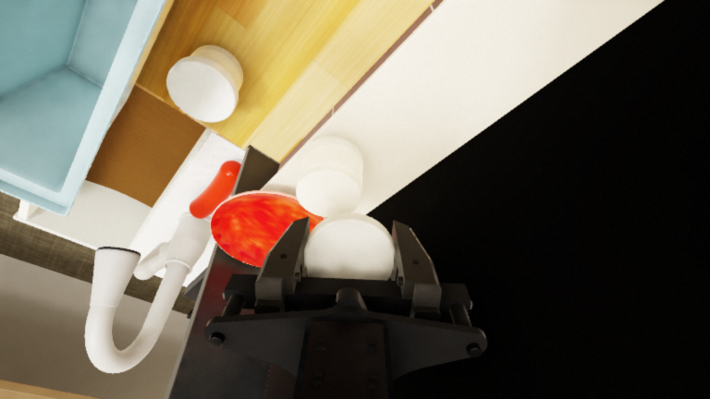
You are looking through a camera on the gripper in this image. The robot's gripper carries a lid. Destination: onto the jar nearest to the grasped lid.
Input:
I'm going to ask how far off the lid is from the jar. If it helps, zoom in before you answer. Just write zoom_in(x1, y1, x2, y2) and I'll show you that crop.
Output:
zoom_in(250, 140, 420, 310)
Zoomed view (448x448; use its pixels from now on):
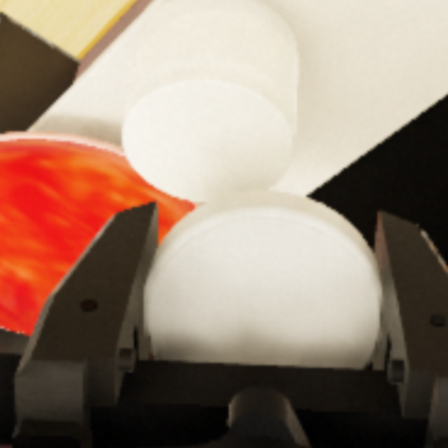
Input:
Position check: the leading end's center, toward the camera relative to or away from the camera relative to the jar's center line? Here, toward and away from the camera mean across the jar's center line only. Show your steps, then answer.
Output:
Leading end at [264, 295], jar at [208, 147]
Gap along the axis ≈ 42.3 mm
Pushed straight on, it lands at [271, 141]
Its miss has a component of 11.3 px toward the camera
Scale that way ≈ 3.14 px/mm
Offset = 11.3 / 3.14 = 3.6 mm
So: Toward
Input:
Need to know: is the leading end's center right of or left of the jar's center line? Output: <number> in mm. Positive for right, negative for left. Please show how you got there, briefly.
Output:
Leading end at [264, 295], jar at [208, 147]
Gap along the axis ≈ 42.3 mm
Pushed straight on, it lands at [271, 141]
Its miss has a component of 62.8 px right
Scale that way ≈ 4.43 px/mm
Offset = 62.8 / 4.43 = 14.2 mm
So: 14.2
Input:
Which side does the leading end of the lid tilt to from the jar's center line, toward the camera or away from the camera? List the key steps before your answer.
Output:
If it were straight, the lid would be seen about 54° from end-on
It's seen about 31° from end-on
Its tail end leans 54 - 31 = 23° toward the camera, so its leading end points away from the camera
So: Away
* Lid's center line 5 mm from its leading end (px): [263, 309]
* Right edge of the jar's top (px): [294, 154]
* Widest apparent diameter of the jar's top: 172 px
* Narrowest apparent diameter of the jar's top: 120 px
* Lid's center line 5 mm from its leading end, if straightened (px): [263, 317]
